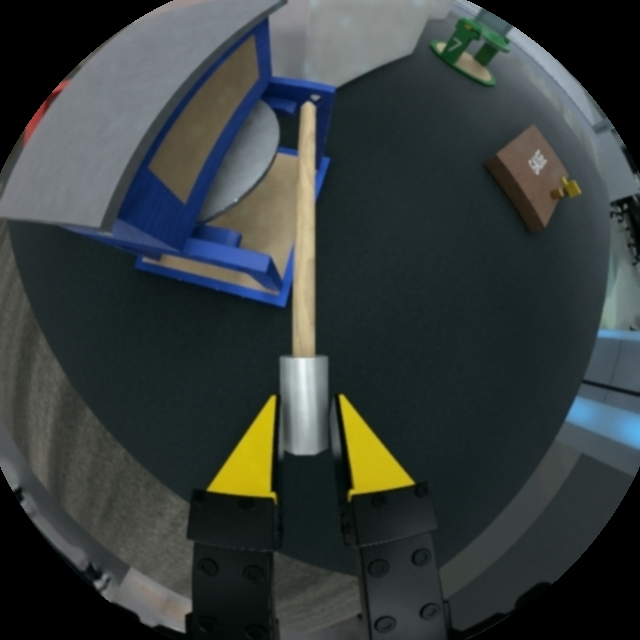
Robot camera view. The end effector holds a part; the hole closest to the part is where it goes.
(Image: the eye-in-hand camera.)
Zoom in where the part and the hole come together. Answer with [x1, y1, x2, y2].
[250, 40, 350, 140]
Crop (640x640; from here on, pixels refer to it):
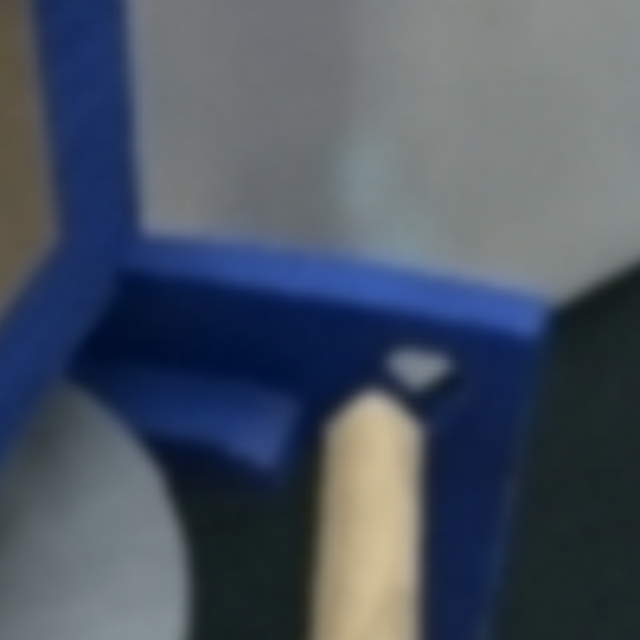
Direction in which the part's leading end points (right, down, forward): [0.00, -1.00, 0.09]
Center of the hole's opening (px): (416, 392)
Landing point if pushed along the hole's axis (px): (418, 323)
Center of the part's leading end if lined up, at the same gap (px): (374, 477)
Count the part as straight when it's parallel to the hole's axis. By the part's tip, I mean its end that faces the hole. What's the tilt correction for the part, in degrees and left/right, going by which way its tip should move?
12° right
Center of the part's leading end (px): (374, 406)
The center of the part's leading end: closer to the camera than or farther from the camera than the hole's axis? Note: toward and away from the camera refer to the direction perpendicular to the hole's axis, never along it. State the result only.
Closer
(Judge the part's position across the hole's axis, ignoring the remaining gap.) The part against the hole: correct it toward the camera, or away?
away
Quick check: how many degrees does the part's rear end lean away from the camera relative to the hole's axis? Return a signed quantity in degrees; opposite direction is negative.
-11
